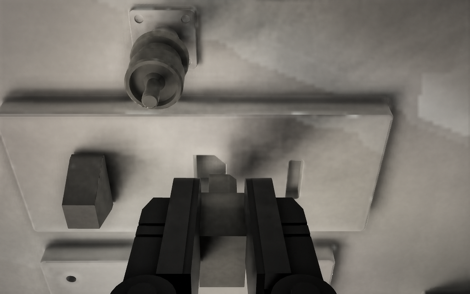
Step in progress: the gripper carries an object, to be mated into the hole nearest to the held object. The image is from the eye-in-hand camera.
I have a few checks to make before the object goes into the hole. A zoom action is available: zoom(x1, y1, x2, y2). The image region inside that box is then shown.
zoom(90, 84, 300, 294)
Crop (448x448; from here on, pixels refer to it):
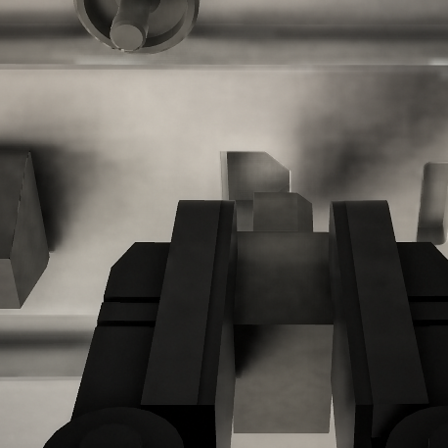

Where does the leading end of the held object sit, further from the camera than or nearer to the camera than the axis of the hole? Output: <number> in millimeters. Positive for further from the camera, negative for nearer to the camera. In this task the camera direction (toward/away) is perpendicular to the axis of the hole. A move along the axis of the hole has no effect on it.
-1
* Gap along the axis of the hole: 9 mm
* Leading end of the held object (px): (282, 236)

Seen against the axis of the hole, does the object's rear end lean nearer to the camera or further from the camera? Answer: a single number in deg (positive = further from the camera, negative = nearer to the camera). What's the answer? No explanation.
+1
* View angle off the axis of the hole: 41°
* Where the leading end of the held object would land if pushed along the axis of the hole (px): (282, 195)
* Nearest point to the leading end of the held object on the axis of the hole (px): (254, 241)
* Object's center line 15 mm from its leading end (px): (282, 315)
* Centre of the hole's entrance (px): (256, 200)
